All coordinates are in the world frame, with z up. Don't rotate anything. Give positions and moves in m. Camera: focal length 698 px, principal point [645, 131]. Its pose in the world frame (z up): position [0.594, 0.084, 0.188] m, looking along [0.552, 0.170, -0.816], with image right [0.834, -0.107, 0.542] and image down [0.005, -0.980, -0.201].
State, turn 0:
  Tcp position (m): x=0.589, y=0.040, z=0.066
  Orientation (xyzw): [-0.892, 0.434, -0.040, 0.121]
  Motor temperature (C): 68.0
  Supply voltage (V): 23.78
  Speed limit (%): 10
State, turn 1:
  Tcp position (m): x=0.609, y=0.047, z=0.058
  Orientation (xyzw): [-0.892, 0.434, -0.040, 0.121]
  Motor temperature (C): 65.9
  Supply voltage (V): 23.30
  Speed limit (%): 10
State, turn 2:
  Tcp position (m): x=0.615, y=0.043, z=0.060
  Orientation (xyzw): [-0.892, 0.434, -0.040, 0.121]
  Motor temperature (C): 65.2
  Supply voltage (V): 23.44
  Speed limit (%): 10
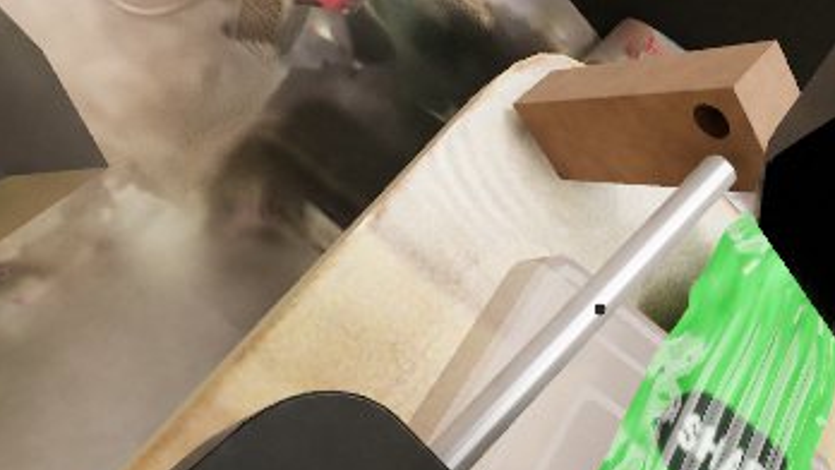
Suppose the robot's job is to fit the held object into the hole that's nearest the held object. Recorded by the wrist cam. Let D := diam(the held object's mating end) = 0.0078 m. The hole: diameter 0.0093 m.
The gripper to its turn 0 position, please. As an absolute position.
x=0.589, y=0.040, z=0.066
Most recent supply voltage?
23.44 V
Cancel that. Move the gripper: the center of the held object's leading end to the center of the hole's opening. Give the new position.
x=0.613, y=0.053, z=0.060
